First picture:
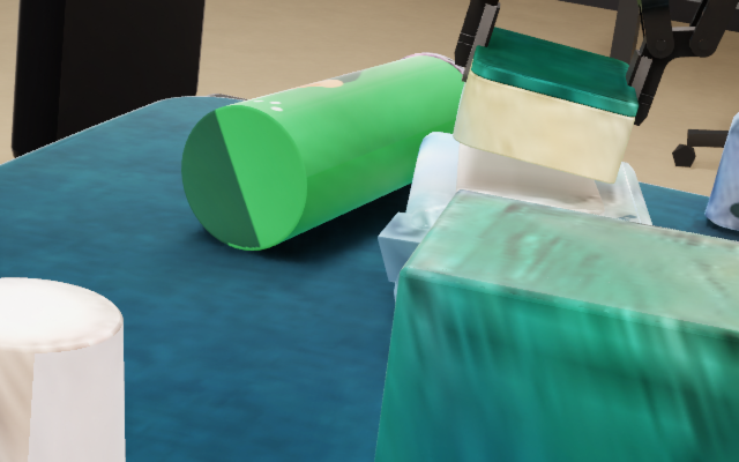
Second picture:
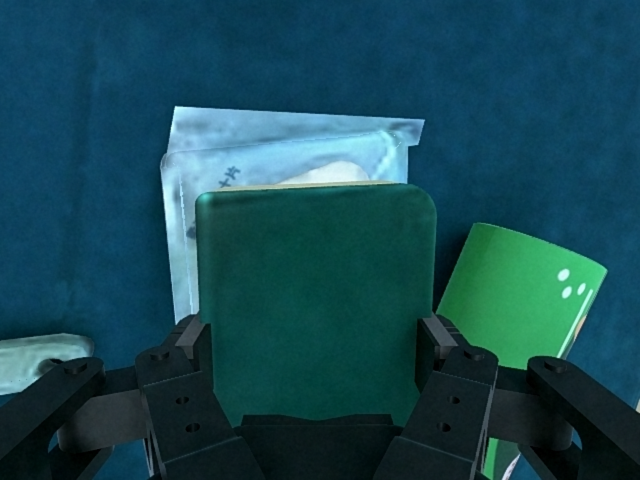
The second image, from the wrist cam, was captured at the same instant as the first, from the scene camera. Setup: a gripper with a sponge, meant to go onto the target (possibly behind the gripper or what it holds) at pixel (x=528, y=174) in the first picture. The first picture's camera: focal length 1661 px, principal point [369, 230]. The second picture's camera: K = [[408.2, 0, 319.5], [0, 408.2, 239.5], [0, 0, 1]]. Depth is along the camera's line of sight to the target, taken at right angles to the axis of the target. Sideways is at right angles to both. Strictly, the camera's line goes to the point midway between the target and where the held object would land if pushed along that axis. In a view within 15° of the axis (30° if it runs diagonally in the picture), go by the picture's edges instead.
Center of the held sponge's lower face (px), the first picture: [534, 137]
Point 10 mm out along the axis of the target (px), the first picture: [532, 154]
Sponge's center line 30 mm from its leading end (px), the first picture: [552, 76]
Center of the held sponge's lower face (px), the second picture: [311, 312]
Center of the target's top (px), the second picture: [304, 298]
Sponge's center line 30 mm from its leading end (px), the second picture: [315, 343]
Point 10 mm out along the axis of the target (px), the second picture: [307, 305]
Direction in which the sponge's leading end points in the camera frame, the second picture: [-0.07, -0.17, 0.98]
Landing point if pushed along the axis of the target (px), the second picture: [304, 299]
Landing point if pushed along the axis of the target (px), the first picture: [528, 174]
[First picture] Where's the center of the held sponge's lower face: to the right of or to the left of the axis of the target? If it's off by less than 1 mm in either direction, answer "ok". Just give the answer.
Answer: ok
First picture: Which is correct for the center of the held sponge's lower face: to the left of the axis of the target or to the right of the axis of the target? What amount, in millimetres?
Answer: Left, 0.2 mm
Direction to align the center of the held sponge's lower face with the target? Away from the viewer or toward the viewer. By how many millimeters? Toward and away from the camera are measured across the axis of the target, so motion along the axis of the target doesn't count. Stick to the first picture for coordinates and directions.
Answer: Toward, 0.3 mm
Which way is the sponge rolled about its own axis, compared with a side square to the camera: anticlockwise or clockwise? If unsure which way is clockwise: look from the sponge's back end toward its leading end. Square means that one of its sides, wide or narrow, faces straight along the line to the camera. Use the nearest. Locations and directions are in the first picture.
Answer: Anticlockwise
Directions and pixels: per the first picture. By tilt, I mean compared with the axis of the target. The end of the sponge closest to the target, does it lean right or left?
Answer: It leans left.
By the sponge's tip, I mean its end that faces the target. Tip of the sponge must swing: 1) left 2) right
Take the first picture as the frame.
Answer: 2
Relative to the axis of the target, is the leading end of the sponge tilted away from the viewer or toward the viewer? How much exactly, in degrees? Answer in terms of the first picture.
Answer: Toward, 1°
